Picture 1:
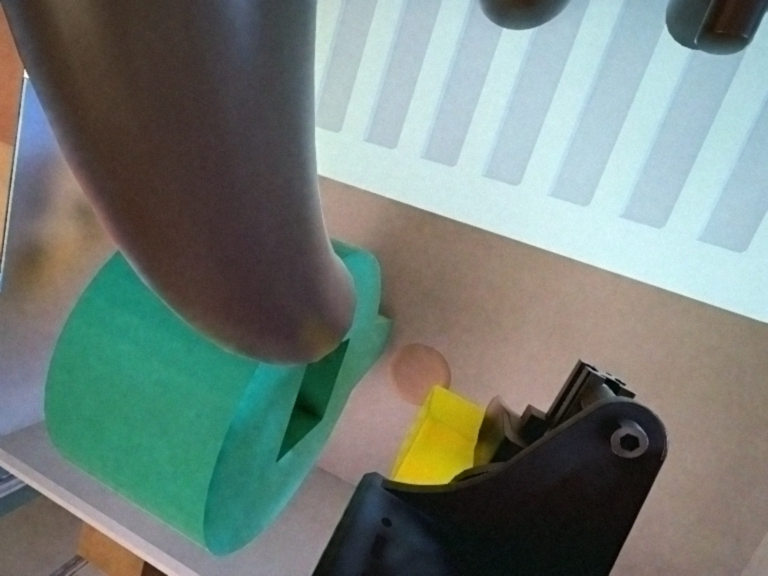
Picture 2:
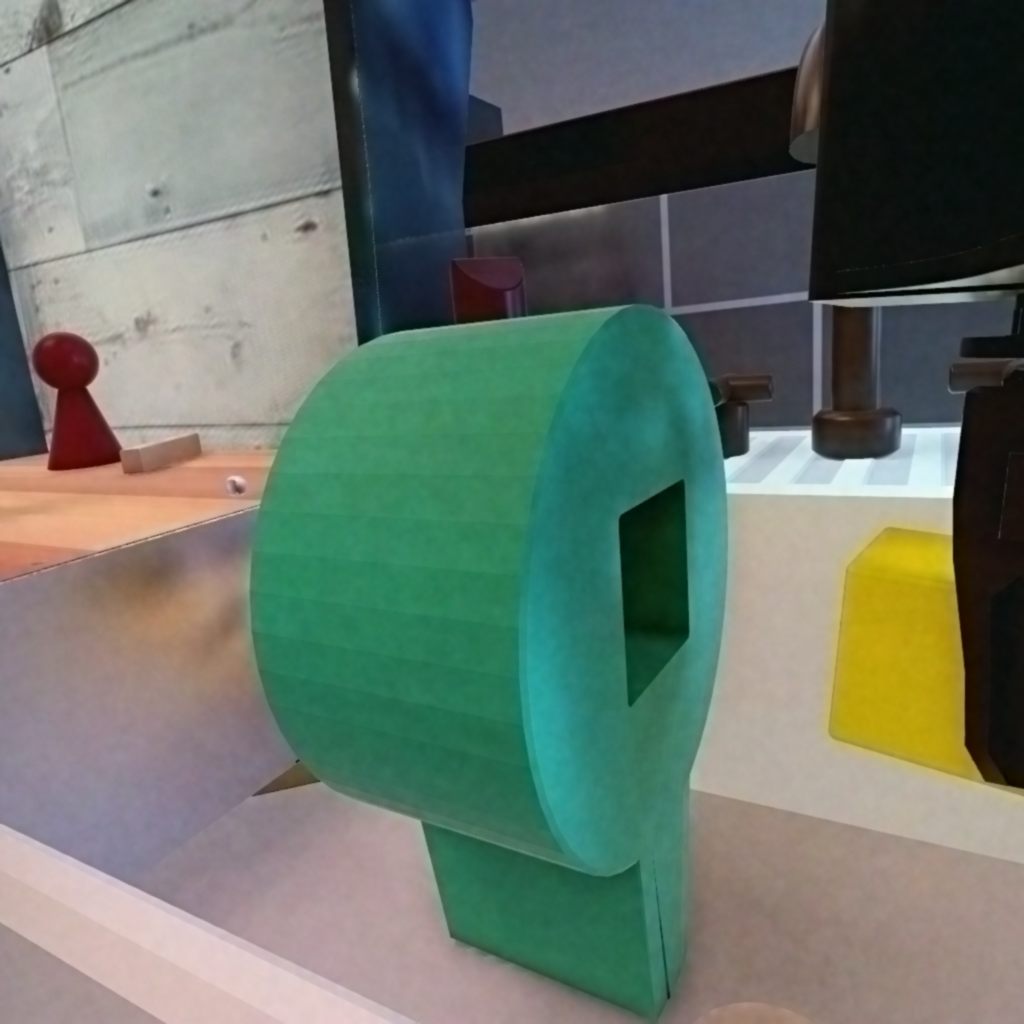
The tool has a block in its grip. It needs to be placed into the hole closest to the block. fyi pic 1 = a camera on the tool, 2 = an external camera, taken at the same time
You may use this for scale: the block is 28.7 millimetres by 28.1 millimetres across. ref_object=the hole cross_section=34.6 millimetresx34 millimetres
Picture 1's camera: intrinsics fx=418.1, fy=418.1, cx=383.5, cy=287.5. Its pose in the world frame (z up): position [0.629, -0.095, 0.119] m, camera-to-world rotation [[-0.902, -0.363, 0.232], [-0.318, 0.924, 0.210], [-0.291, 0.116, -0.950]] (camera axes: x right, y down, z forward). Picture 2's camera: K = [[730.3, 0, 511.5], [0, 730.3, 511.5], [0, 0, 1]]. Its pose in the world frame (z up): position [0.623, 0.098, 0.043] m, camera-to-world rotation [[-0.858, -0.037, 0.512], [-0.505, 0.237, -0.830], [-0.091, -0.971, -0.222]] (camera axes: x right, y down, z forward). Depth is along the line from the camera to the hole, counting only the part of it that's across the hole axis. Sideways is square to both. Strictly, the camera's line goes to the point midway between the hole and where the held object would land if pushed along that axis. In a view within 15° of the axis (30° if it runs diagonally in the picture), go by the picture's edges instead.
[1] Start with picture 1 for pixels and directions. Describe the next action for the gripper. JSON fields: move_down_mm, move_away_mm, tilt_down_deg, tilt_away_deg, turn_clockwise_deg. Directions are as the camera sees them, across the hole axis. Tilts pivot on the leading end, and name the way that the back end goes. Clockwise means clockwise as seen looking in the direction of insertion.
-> {"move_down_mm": 1.9, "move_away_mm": -3.4, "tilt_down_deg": -3, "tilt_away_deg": -7, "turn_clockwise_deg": -2}
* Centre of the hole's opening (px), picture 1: (316, 394)
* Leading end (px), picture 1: (411, 434)
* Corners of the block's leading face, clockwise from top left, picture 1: (435, 382), (426, 414), (383, 494), (399, 449)
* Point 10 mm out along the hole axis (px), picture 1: (342, 407)
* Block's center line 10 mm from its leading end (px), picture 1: (439, 449)
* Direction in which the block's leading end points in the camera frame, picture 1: [-0.88, -0.45, 0.13]
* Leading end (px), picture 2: (856, 625)
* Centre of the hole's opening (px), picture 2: (658, 584)
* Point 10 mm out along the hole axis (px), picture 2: (712, 589)
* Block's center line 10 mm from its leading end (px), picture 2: (925, 639)
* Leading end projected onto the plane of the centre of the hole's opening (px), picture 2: (659, 604)
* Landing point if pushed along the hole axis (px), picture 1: (321, 390)
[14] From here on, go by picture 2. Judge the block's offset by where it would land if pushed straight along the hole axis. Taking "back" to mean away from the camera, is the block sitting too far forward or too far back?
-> too far back
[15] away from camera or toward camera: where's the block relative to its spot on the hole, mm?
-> away from camera, 1.4 mm
